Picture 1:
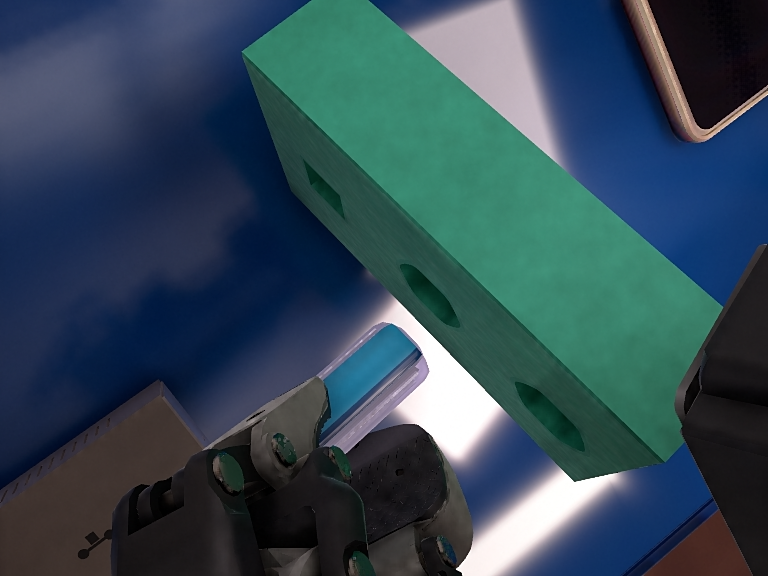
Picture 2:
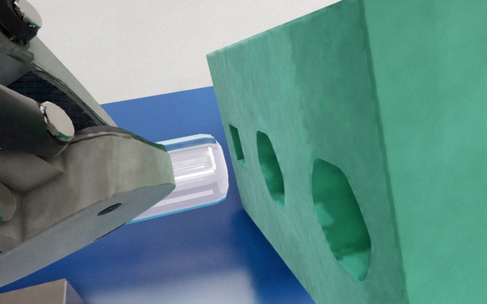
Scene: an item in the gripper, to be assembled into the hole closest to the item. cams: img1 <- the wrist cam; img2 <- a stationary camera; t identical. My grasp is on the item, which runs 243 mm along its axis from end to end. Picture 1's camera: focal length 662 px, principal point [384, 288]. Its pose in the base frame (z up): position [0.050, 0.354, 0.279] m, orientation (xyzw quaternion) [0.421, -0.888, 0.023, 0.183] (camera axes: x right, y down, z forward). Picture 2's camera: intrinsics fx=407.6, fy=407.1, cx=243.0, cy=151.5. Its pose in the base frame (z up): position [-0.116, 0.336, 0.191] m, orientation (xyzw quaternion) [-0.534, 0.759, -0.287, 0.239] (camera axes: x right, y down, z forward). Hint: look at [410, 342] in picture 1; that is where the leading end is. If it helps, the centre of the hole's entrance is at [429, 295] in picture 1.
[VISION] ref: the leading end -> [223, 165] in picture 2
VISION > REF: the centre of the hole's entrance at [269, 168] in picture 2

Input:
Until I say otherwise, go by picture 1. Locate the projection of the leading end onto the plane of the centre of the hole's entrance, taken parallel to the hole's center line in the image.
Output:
[449, 307]

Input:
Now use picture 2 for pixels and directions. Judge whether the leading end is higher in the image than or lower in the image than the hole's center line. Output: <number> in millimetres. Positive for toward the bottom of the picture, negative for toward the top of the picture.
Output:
-5.5

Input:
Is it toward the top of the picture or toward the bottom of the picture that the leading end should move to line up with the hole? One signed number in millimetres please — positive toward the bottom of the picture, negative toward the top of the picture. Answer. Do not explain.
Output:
+5.5

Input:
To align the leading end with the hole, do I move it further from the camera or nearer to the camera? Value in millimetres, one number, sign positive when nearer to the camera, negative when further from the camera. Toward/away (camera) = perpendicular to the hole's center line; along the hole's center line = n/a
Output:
-10.7

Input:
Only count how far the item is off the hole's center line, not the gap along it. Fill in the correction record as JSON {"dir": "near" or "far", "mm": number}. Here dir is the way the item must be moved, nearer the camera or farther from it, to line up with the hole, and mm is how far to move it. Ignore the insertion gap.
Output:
{"dir": "far", "mm": 10.7}

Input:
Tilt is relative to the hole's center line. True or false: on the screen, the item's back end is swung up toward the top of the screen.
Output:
True

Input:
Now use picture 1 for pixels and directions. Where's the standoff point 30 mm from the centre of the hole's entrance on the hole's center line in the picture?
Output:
[361, 356]

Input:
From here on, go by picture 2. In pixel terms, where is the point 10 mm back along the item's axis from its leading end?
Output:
[193, 171]

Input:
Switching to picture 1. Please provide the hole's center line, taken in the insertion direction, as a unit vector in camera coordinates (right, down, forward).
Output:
[0.74, -0.64, 0.19]

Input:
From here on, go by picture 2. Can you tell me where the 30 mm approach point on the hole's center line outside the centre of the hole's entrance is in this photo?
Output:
[187, 192]

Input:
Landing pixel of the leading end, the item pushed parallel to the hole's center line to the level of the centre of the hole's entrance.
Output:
[272, 151]

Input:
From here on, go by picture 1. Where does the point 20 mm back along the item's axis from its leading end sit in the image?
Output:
[361, 386]

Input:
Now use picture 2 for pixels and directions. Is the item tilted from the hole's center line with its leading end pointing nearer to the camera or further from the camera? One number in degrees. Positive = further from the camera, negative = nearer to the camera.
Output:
+2

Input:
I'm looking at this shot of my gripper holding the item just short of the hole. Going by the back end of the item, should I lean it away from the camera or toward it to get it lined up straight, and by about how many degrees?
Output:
Away from the camera, 2°

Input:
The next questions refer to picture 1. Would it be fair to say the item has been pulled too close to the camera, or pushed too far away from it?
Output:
pulled

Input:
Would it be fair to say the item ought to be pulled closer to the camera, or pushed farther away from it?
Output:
pushed
